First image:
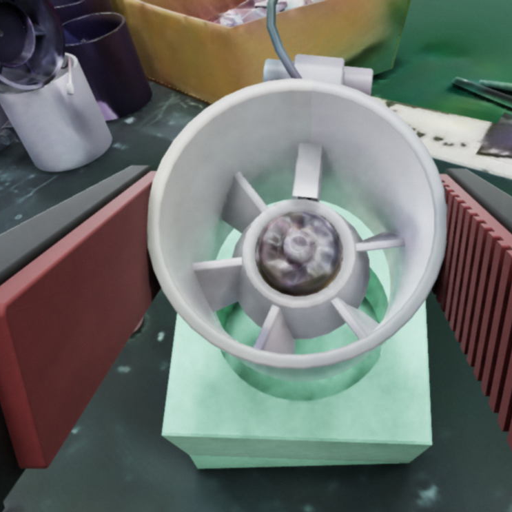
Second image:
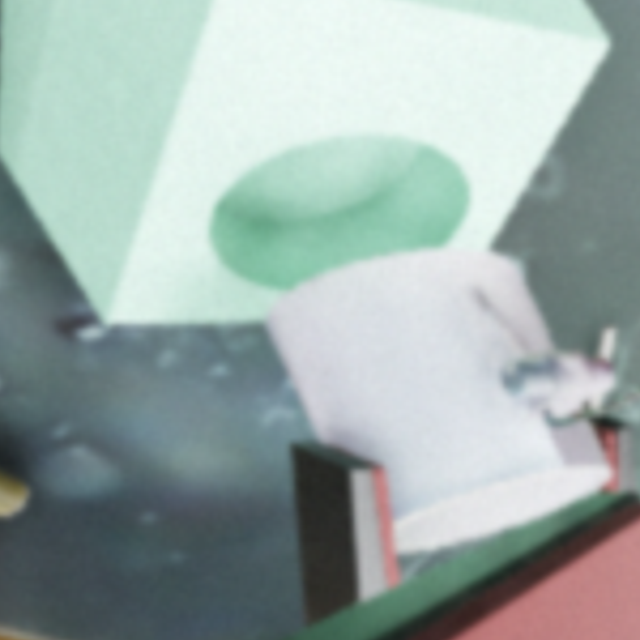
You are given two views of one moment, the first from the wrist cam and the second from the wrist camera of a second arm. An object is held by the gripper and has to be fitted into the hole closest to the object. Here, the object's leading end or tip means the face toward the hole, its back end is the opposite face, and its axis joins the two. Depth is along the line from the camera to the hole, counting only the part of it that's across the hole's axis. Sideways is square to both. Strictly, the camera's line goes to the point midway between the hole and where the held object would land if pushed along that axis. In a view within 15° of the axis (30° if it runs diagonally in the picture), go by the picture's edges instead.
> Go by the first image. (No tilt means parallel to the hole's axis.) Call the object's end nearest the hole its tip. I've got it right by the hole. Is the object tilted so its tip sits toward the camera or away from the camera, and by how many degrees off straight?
Tip away from the camera, 13°
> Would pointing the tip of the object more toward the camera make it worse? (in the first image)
No
